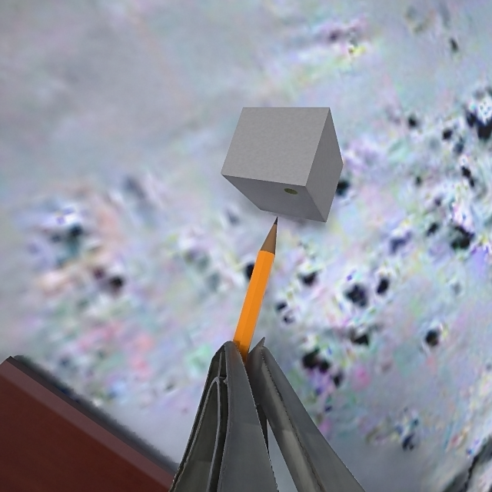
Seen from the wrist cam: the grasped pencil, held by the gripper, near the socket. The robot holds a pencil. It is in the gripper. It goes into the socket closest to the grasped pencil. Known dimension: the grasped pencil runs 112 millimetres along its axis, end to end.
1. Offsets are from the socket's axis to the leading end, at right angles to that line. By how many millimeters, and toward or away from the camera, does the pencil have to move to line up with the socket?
4.8 mm toward the camera.
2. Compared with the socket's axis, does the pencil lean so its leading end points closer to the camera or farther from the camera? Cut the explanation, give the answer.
farther
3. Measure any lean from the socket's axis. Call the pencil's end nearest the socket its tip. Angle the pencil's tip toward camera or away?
toward
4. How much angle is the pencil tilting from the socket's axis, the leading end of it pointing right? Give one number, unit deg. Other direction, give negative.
-2
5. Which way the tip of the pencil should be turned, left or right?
It should be turned to the right.
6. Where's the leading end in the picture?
(277, 216)
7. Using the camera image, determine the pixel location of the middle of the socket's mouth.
(290, 191)
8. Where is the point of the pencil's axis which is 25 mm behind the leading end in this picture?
(262, 271)
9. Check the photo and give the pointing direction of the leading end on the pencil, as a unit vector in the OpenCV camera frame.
[0.28, -0.94, 0.19]
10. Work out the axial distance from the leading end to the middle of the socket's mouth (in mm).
10.7
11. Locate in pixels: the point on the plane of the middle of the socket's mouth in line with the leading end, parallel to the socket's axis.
(284, 193)
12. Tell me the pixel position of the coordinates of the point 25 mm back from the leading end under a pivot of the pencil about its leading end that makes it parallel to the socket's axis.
(260, 271)
